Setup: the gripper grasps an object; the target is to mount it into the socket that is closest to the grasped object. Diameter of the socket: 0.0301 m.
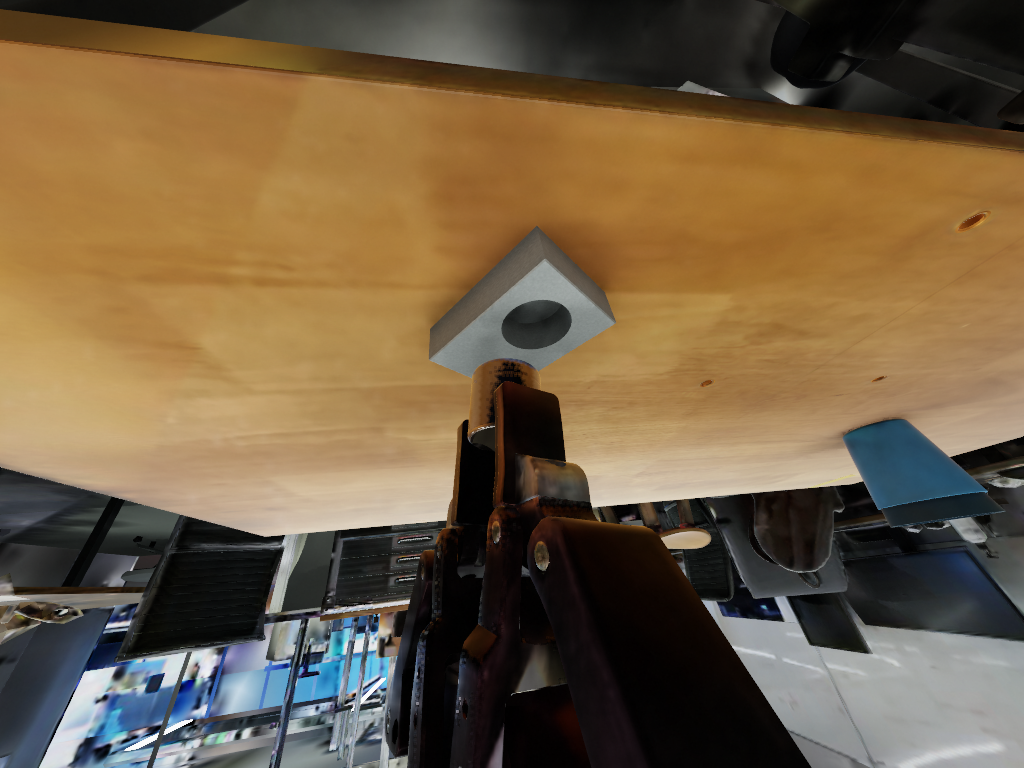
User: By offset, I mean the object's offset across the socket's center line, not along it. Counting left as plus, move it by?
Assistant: -15 mm

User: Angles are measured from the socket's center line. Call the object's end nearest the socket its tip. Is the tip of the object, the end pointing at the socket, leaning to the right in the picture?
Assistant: Yes

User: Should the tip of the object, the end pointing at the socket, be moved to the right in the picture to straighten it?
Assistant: No

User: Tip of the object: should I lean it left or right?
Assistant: Left.

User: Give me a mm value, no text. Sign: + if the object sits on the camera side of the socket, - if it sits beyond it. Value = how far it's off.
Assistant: -3

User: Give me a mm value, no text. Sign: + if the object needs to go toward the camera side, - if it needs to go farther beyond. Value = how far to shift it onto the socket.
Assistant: 3

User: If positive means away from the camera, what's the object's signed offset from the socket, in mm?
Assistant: +3 mm
